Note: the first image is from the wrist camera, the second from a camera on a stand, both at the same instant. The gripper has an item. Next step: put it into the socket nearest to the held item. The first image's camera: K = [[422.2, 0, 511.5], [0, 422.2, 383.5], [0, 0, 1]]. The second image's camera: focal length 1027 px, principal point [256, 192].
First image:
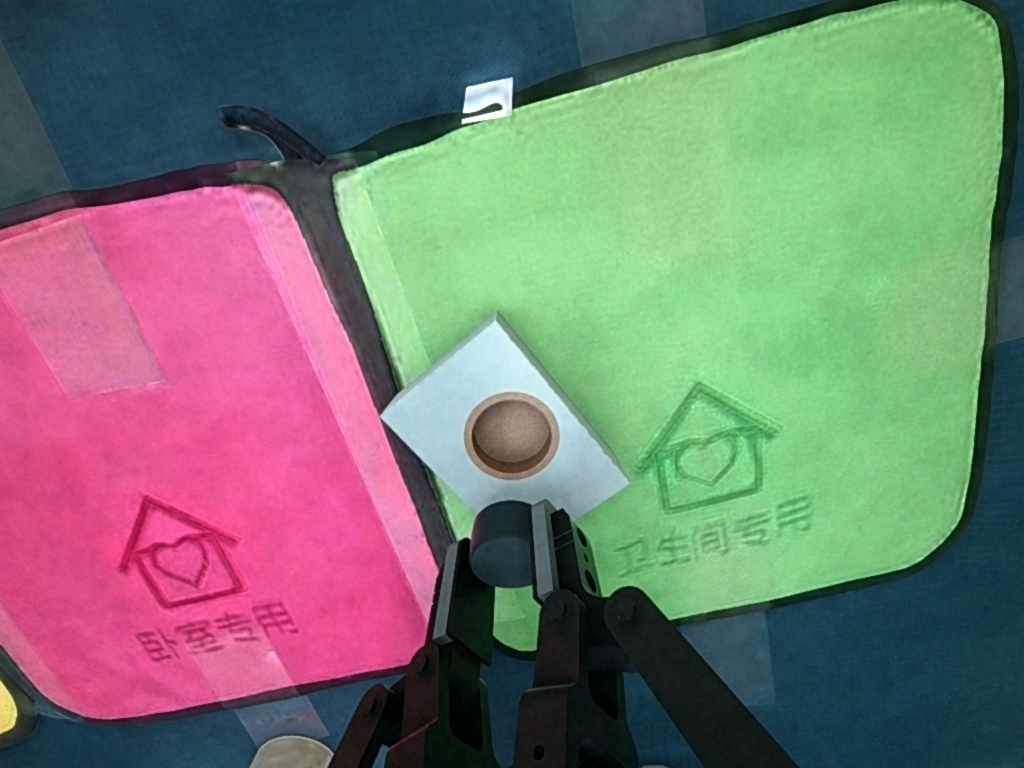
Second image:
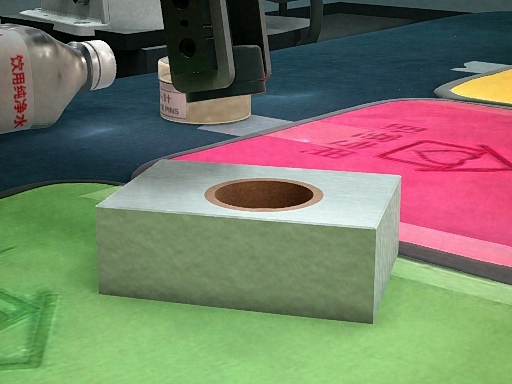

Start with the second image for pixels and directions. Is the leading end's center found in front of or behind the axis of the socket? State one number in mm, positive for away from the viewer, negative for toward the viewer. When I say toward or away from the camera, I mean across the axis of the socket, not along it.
+19.5

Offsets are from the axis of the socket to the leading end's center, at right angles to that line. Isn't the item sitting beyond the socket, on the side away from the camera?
Yes

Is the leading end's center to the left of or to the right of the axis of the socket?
left

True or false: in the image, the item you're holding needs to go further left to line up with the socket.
False

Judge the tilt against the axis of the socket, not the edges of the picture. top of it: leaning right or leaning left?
left

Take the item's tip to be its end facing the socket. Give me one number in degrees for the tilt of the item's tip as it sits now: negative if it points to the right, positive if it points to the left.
-7°

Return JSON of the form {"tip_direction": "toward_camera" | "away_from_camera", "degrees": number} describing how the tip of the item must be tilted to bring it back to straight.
{"tip_direction": "away_from_camera", "degrees": 12}

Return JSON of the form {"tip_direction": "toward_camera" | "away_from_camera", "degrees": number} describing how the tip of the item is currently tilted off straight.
{"tip_direction": "toward_camera", "degrees": 12}

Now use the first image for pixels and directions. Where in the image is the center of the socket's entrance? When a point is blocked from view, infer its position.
[511, 437]

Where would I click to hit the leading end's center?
[511, 526]

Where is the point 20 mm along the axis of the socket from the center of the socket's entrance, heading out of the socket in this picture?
[512, 458]

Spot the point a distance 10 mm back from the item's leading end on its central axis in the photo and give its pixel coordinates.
[510, 547]

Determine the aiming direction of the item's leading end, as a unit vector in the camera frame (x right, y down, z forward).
[0.01, -0.51, 0.86]

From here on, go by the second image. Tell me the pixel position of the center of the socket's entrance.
[263, 194]

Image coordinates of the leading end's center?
[226, 98]

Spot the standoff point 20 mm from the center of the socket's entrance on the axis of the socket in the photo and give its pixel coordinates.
[263, 138]

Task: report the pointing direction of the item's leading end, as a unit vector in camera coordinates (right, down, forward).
[0.12, 0.99, 0.08]

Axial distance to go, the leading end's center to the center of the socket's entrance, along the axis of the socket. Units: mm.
30.3 mm

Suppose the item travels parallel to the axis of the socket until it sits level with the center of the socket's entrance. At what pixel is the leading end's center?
[227, 179]

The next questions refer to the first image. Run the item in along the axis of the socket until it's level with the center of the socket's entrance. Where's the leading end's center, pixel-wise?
[510, 485]
